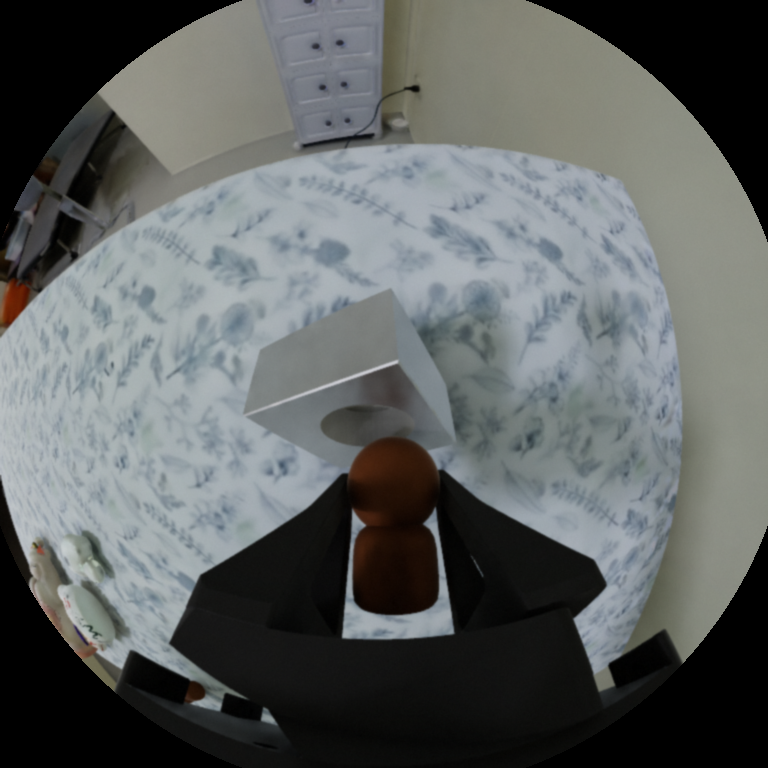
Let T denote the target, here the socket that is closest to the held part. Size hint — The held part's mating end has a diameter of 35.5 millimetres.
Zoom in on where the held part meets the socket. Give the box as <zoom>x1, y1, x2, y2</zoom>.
<zoom>250, 370, 560, 680</zoom>
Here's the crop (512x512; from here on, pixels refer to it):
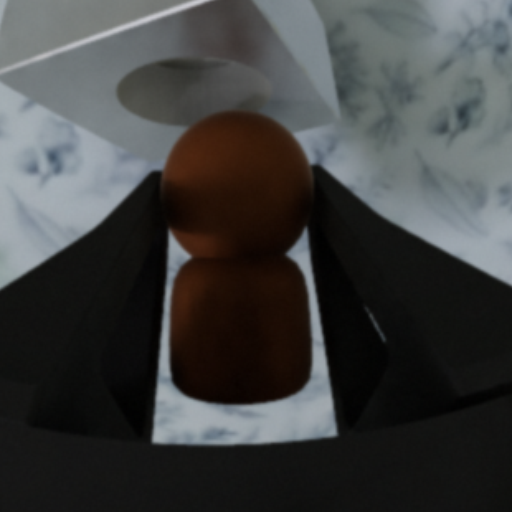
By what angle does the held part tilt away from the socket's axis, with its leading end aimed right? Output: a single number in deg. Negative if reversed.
1
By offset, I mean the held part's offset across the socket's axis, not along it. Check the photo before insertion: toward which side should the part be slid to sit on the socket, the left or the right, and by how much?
The left, 9.6 mm
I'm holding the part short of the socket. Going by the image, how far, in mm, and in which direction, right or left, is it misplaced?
9.6 mm, right
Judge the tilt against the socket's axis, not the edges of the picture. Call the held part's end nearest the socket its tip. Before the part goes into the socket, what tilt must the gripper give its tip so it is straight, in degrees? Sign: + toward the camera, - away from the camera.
-8°
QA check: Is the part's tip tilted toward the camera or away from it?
The tip is tilted 8° toward the camera.
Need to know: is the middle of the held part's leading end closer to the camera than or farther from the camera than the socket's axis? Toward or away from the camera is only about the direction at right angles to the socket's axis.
Farther
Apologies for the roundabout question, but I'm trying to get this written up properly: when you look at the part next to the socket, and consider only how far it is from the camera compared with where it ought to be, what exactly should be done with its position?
Move it closer to the camera
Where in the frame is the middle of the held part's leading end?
(235, 112)
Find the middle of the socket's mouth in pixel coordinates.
(194, 96)
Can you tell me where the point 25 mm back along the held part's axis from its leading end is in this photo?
(237, 214)
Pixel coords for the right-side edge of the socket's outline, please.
(271, 93)
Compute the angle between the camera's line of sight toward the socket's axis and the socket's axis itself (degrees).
64
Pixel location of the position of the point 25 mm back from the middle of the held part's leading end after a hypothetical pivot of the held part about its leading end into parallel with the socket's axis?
(241, 211)
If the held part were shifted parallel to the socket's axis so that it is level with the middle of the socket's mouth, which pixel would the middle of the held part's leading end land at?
(234, 107)
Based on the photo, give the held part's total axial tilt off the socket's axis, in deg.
8
